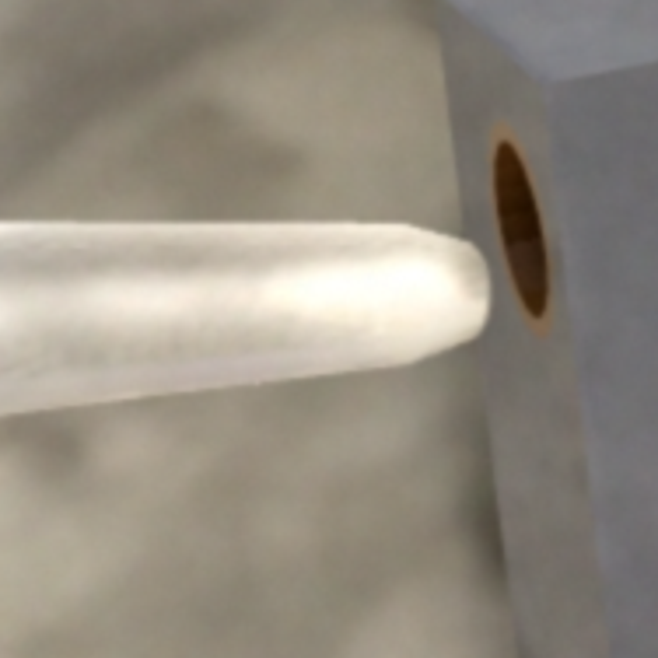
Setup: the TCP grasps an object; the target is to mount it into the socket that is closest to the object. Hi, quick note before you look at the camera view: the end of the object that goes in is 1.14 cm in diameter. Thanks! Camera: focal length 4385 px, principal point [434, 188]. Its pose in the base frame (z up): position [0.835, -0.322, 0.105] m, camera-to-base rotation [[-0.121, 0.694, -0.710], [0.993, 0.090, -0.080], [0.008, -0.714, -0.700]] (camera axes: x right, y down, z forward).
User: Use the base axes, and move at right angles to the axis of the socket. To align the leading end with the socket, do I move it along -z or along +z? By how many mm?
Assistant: 1.8 mm -z
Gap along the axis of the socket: 4.8 mm
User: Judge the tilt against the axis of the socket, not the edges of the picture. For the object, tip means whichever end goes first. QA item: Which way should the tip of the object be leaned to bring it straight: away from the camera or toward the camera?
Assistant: The tip should be leaned 6° toward the camera.
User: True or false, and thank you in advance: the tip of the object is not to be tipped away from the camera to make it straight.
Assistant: True
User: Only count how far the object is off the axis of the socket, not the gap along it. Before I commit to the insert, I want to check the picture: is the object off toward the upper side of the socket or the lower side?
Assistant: It's off toward the lower side in the picture.
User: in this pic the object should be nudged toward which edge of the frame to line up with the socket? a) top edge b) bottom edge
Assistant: a
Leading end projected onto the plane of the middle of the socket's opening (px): [549, 275]
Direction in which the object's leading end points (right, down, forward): [0.95, -0.04, 0.31]
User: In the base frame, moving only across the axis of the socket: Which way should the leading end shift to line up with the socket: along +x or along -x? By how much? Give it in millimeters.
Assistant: 5.8 mm -x
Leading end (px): [479, 289]
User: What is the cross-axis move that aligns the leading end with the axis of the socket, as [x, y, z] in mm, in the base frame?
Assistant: [-5.8, -2.5, -1.8]
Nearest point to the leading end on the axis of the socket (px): [451, 243]
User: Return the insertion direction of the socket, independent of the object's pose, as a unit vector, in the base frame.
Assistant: [-0.40, 0.92, 0.00]
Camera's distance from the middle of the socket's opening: 29.5 cm
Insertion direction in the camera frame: [0.96, -0.19, 0.21]
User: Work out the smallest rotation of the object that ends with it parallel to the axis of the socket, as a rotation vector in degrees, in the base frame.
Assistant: [9, 4, 2]
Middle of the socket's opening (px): [520, 229]
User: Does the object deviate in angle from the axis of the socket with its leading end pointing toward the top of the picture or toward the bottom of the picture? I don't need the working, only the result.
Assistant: Down
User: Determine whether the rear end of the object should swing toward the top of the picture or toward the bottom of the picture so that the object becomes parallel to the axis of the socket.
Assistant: Down
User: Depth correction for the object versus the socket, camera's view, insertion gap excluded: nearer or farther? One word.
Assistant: farther
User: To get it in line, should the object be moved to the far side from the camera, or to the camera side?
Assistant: To the far side from the camera, 5.7 mm.
